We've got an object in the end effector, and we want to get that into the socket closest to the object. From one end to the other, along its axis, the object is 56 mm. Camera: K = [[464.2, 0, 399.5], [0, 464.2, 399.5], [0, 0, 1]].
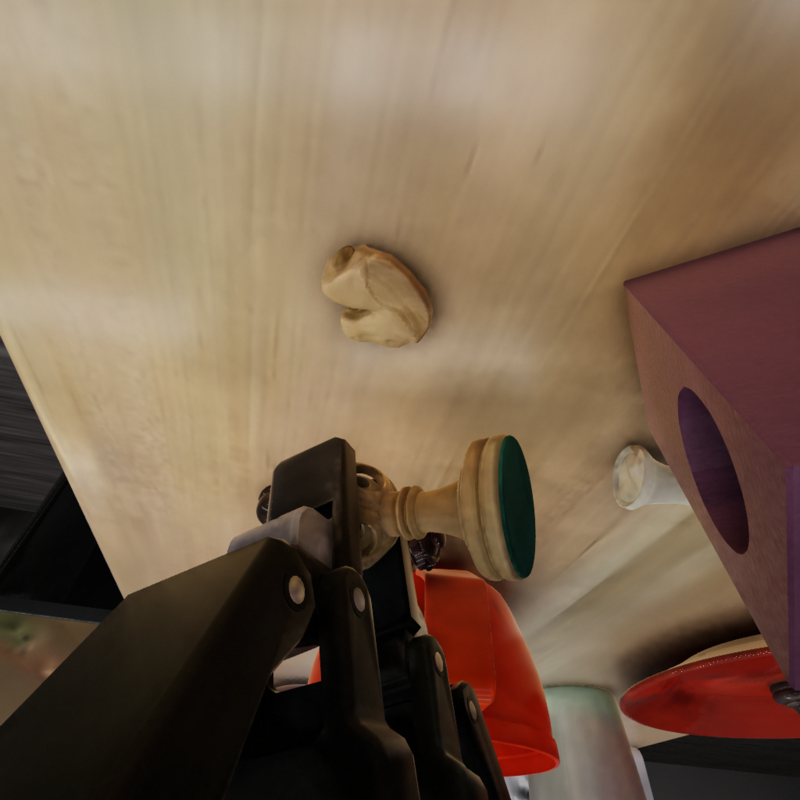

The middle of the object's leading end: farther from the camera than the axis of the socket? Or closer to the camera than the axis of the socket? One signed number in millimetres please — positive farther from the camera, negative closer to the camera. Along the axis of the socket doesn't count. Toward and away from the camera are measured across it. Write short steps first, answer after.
Leading end at [520, 503], socket at [708, 467]
Gap along the axis ≈ 38.4 mm
Pushed straight in, it lands at [720, 467]
Its miss has a component of 10.8 px closer to the camera
Scale that way ≈ 1.33 px/mm
Offset = 10.8 / 1.33 = 8.1 mm
Final answer: -8.1
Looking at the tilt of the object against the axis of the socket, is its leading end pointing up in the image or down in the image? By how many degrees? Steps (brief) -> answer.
Leading end at [520, 503]
30 mm back along its center line: [399, 511]
If it were straight, that would be at [395, 526]
The difference has a component of 13.9 px up in the image
At about 4.26 px/mm, that's 13.9 / 4.26 = 3.3 mm
Its tail end leans asin(3.3 / 30) = 6° that way, so its leading end points down in the image
Final answer: Down, 6°
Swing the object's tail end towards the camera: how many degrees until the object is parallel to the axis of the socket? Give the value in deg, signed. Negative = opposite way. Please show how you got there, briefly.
Leading end at [520, 503]
30 mm back along its center line: [399, 511]
If it were straight, that would be at [395, 526]
The difference has a component of 5.1 px farther from the camera
At about 1.52 px/mm, that's 5.1 / 1.52 = 3.4 mm
Its tail end leans asin(3.4 / 30) = 7° that way, so its leading end points closer to the camera
Final answer: 7
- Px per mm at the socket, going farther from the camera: 1.2
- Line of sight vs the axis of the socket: 77°
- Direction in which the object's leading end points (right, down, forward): [0.89, -0.16, -0.44]
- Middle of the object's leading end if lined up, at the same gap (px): [524, 500]
